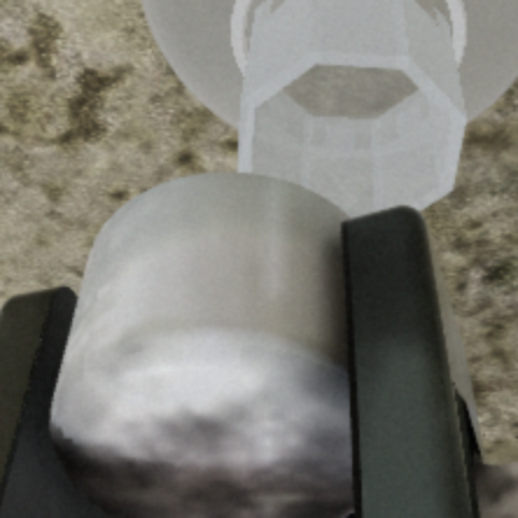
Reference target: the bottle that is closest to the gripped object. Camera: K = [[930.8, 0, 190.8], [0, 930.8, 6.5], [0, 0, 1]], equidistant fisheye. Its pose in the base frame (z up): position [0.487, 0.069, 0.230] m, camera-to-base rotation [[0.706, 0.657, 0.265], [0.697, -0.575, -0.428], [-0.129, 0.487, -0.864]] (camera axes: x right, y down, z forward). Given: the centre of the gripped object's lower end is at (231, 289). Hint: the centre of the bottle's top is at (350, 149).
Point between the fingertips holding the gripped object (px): (236, 325)
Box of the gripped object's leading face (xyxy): [87, 171, 378, 385]
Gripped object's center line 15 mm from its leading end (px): (224, 406)
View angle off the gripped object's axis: 43 degrees
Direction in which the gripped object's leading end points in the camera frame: [0.07, -0.43, 0.90]
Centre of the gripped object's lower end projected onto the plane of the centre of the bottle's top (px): (239, 230)
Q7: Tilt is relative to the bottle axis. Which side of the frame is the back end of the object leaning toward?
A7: Right
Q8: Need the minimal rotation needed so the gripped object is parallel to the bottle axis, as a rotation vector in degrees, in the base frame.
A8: [5, 1, 0]
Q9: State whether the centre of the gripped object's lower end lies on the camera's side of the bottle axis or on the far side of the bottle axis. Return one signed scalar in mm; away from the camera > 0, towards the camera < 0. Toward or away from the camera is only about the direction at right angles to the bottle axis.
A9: +11.6
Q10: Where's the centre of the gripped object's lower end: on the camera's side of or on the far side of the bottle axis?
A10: Far side
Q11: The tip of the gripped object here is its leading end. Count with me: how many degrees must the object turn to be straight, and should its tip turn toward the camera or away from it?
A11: 4 degrees, toward the camera.
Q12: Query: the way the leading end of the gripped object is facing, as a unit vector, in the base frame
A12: [0.01, -0.09, -1.00]
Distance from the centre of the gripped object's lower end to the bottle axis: 15.7 mm
